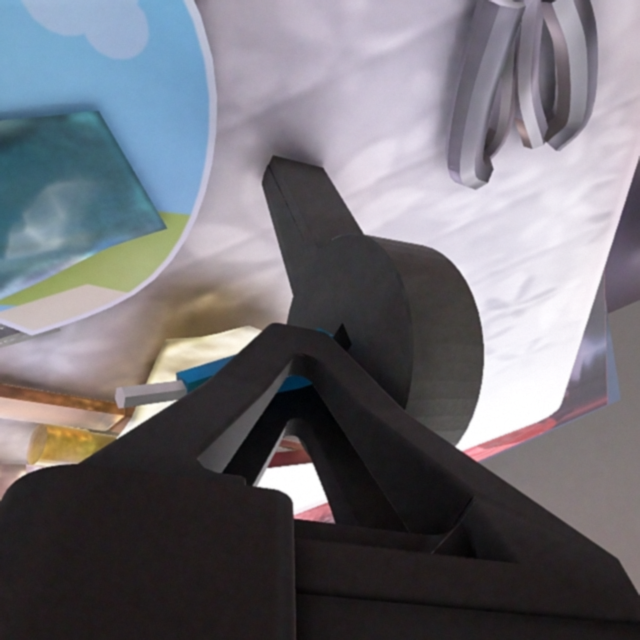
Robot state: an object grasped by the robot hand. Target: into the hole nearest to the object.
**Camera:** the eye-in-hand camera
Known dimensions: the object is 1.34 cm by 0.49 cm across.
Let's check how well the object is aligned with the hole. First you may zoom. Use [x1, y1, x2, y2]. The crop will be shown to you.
[120, 220, 430, 530]
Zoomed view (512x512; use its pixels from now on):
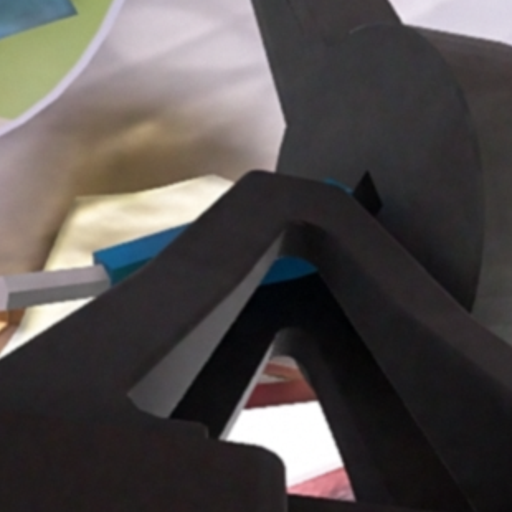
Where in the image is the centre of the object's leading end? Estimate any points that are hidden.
(340, 223)
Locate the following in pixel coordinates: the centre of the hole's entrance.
(353, 219)
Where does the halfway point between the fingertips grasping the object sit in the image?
(292, 226)
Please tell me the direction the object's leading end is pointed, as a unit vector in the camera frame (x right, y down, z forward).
[0.74, -0.13, 0.67]
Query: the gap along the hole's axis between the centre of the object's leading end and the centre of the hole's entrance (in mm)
3 mm
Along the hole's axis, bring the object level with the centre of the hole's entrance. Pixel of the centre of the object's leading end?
(359, 224)
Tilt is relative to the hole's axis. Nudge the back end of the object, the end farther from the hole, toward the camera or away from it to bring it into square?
Away from it
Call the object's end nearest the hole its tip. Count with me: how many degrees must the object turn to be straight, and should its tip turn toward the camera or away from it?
13 degrees, toward the camera.
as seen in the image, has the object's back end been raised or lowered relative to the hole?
it's been lowered.
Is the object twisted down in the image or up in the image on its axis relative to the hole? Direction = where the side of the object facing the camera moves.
up
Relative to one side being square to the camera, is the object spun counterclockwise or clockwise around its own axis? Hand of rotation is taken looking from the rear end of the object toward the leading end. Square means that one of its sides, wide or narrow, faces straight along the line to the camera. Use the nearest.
clockwise
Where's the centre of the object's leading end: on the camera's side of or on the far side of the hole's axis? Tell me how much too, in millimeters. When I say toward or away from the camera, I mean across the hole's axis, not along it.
camera's side, 2 mm
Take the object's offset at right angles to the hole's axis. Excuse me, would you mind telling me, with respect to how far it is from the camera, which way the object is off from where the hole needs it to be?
Too near the camera
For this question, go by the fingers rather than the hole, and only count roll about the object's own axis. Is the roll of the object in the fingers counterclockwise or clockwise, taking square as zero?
counterclockwise
